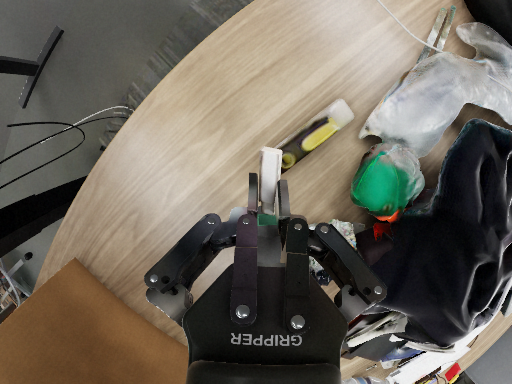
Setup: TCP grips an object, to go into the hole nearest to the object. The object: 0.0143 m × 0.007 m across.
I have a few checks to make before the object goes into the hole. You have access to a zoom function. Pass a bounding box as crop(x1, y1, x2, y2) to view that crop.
crop(230, 140, 330, 240)
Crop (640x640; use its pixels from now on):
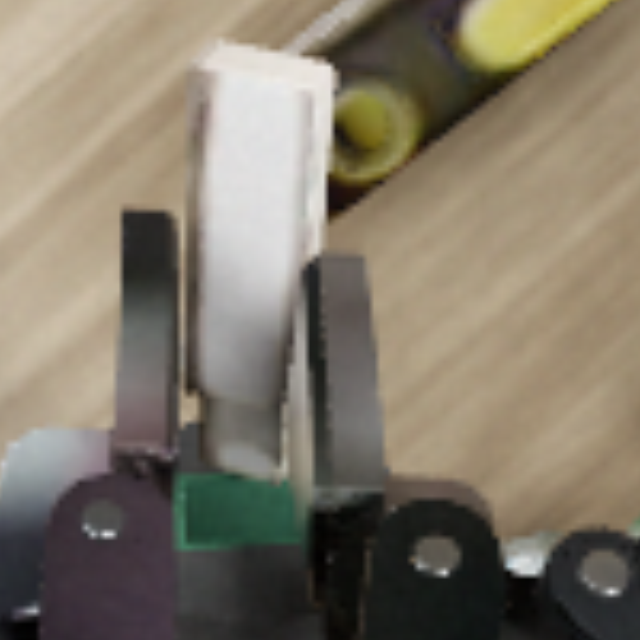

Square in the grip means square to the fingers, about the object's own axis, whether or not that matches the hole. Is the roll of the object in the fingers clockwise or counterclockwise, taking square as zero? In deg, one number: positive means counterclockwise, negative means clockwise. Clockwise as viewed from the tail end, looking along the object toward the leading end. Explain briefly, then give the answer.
Across its leading end, its midline runs from [203, 452] to [285, 476]
Square in the fingers, that would run from [200, 463] to [288, 465]
So it's rolled about 21° clockwise
Answer: -21

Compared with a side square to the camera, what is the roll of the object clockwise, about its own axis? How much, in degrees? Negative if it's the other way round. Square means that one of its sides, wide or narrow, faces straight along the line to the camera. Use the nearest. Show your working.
Across its leading end, its midline runs from [203, 452] to [285, 476]
Square to the camera, that would run from [200, 461] to [288, 466]
So it's rolled about 19° clockwise
Answer: 19

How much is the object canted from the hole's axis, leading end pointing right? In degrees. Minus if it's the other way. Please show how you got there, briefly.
Leading end at [244, 464]
50 mm back along its center line: [262, 128]
If it were straight, that would be at [244, 125]
The difference has a component of 17.9 px right
At about 9.24 px/mm, that's 17.9 / 9.24 = 1.9 mm
Its tail end leans asin(1.9 / 50) = 2° that way, so its leading end points left
Answer: -2

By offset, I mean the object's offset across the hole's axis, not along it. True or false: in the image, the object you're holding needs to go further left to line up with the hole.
False

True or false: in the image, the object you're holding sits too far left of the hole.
True

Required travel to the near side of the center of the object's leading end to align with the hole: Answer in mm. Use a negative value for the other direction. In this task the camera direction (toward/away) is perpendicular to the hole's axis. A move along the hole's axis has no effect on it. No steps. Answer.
0.1

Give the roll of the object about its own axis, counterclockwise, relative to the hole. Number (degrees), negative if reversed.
-24

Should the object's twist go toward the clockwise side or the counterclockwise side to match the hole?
counterclockwise
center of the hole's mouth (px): [255, 509]
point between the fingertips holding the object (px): [243, 271]
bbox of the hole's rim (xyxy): [183, 477, 330, 542]
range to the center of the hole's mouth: 19.9 cm
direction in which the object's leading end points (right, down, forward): [-0.01, 0.78, 0.63]
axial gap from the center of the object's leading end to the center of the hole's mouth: 8.0 mm
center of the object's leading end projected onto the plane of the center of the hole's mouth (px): [244, 508]
